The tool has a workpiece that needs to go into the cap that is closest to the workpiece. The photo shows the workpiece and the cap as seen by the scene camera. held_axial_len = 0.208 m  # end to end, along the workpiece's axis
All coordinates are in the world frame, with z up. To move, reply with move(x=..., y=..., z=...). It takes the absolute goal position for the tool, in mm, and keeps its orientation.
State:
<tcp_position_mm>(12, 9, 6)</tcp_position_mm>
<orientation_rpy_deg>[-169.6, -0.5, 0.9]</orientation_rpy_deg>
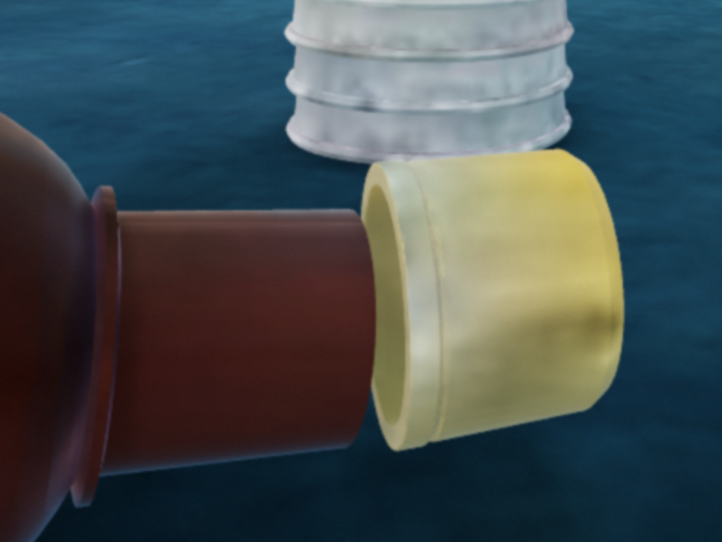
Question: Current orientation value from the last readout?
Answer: [-169.6, -0.5, 0.9]
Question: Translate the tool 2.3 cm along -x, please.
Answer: move(x=-11, y=9, z=6)
